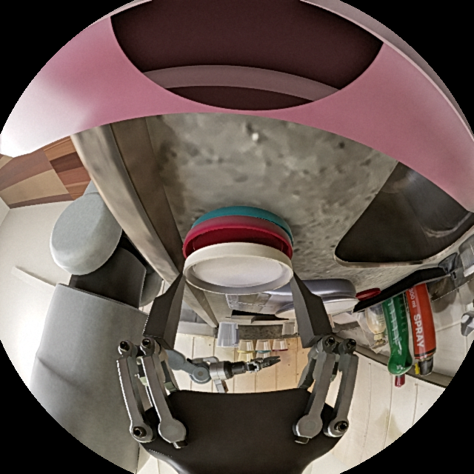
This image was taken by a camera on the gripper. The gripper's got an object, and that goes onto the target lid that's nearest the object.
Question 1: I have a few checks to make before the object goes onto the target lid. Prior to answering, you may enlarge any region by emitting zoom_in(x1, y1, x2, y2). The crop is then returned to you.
zoom_in(140, 130, 370, 360)
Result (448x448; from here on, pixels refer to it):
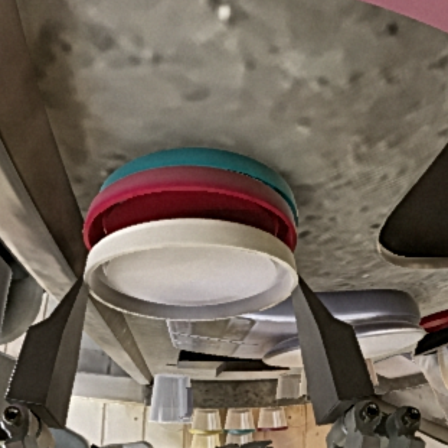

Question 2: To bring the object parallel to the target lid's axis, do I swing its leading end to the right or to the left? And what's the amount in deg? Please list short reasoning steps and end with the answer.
Leading end at (191, 271)
10 mm back along its center line: (191, 295)
If it were straight, that would be at (190, 296)
The difference has a component of 0.7 px to the right
At about 2.63 px/mm, that's 0.7 / 2.63 = 0.3 mm
Its rear end leans asin(0.3 / 10) = 2° that way, so its leading end points to the left
Final answer: 2 degrees right

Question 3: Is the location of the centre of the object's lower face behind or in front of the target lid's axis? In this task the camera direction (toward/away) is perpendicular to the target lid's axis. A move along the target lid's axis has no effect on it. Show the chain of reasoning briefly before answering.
Leading end at (191, 271), target lid at (189, 251)
Gap along the axis ≈ 5.4 mm
Pushed straight on, it lands at (191, 259)
Its miss has a component of 8.4 px away from the viewer
Scale that way ≈ 1.11 px/mm
Offset = 8.4 / 1.11 = 7.6 mm
Final answer: Behind
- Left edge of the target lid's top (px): (85, 246)
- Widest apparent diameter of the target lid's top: 213 px
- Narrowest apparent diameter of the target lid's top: 101 px
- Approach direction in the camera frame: [0.03, -0.84, 0.55]
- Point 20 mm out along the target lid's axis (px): (188, 301)
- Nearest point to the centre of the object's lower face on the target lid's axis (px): (189, 264)
